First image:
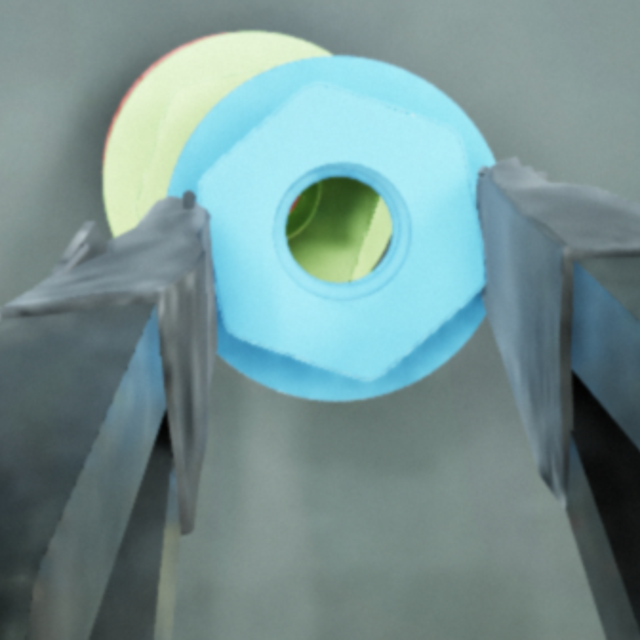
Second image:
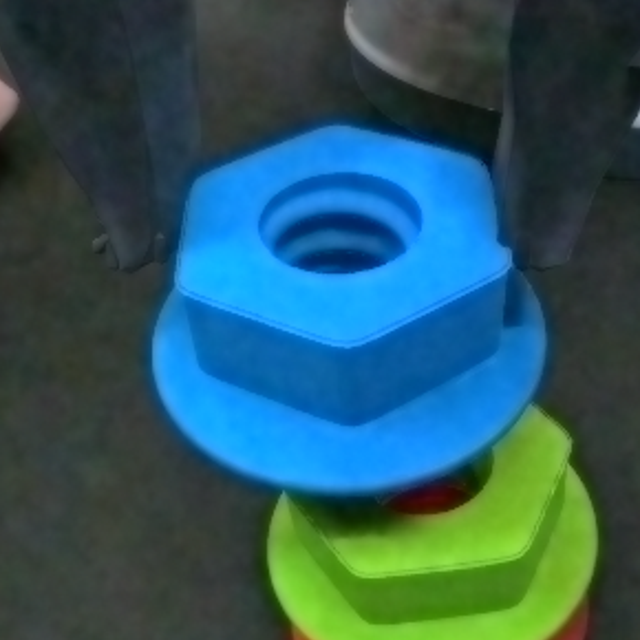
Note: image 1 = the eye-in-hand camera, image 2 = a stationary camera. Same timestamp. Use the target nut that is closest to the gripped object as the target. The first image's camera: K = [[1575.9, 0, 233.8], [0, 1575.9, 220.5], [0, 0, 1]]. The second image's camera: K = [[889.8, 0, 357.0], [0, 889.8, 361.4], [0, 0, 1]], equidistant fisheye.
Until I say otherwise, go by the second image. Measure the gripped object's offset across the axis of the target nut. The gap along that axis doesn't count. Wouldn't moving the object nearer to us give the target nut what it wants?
Yes
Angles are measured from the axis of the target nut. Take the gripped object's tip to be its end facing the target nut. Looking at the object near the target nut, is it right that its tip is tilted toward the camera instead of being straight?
No
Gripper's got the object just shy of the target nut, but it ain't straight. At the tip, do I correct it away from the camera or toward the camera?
Toward
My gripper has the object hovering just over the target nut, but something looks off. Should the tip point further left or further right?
Further right.
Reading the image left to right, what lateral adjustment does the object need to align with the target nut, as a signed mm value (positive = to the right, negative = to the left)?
+5.4 mm
